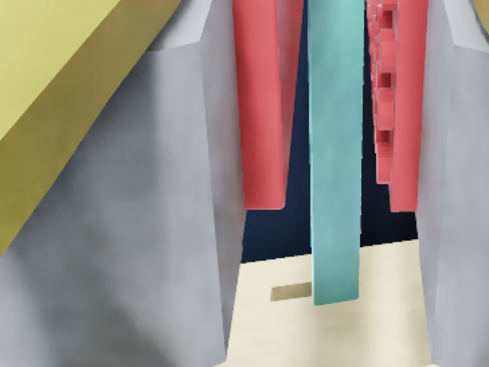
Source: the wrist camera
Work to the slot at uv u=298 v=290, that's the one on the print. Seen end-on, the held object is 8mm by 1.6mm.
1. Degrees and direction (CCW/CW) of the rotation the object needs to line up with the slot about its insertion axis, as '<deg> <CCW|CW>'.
9.6 CW
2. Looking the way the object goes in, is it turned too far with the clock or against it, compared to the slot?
Against it
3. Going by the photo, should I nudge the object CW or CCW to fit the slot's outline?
Nudge it 9.6° CW.
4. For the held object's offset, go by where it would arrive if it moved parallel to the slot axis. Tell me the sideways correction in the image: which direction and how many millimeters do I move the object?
Left, 6.3 mm
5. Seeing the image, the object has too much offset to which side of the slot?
The right
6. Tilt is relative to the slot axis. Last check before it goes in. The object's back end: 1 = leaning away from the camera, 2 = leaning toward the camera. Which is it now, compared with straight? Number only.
2
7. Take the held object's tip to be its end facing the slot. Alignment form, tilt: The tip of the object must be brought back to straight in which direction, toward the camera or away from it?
The tip must be brought back 8.1° toward the camera.
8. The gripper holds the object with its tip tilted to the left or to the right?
The tip is tilted to the left.
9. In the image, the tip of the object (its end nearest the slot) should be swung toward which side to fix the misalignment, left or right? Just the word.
right
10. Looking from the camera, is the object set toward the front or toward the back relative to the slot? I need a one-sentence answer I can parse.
It is set toward the front.
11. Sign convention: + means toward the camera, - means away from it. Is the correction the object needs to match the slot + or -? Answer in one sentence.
The correction is -.
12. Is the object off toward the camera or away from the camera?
toward the camera
